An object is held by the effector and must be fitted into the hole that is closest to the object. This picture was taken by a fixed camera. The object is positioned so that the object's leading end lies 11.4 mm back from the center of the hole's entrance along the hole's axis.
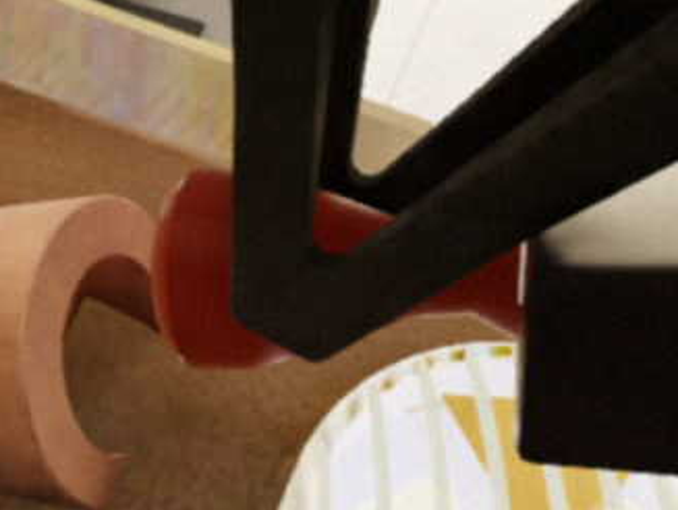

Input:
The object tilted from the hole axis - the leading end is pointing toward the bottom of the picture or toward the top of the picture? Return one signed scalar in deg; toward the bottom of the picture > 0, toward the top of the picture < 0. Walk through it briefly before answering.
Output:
Leading end at [173, 270]
50 mm back along its center line: [506, 272]
If it were straight, that would be at [502, 249]
The difference has a component of 21.7 px toward the bottom of the picture
At about 7.42 px/mm, that's 21.7 / 7.42 = 2.9 mm
Its rear end leans asin(2.9 / 50) = 3° that way, so its leading end points toward the top of the picture
=> -3

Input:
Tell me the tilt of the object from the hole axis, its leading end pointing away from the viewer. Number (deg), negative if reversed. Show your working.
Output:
If it were straight, the object would be seen about 61° from end-on
It's seen about 69° from end-on
Its rear end leans 69 - 61 = 8° away from the viewer, so its leading end points toward the viewer
=> -8
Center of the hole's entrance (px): [122, 355]
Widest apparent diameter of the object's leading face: 163 px
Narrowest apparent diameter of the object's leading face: 59 px
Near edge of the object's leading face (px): [141, 267]
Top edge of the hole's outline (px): [118, 253]
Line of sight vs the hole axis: 57°
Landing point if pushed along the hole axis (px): [115, 273]
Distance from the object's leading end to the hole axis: 14.0 mm
